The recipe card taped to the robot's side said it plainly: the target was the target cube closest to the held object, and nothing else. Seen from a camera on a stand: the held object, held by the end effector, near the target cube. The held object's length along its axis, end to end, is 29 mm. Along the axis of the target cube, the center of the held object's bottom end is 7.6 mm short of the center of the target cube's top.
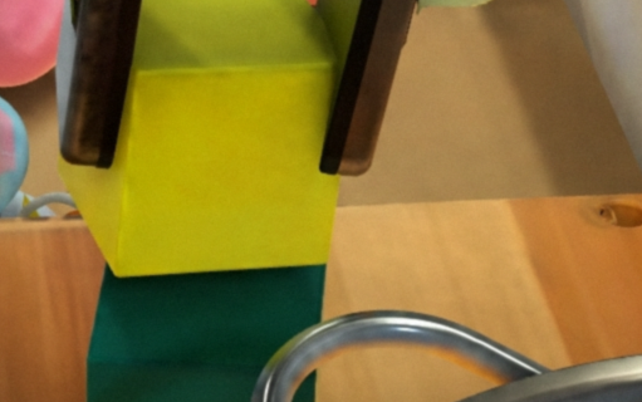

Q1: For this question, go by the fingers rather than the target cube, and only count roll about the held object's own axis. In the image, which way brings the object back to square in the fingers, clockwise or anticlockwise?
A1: clockwise

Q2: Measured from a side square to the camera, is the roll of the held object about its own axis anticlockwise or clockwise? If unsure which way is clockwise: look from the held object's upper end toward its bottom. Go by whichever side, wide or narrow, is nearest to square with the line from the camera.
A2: Anticlockwise

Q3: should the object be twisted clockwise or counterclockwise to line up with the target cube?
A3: clockwise

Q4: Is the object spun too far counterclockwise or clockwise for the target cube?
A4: Counterclockwise

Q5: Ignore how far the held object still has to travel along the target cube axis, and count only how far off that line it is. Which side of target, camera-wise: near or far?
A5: Far.

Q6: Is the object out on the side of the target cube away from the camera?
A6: Yes

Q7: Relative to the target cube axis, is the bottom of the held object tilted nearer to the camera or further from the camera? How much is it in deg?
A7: Nearer, 4°

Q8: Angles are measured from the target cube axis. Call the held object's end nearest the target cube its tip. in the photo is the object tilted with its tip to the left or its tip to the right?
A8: left

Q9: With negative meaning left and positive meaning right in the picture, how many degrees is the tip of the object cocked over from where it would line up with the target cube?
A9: -4°
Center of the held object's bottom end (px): [190, 218]
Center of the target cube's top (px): [210, 301]
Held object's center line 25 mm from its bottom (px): [210, 47]
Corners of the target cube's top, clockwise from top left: [109, 233], [328, 247], [317, 374], [84, 358]
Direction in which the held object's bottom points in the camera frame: [-0.12, 0.87, 0.47]
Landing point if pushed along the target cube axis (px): [189, 266]
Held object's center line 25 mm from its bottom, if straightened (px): [194, 52]
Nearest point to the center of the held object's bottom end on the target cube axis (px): [211, 252]
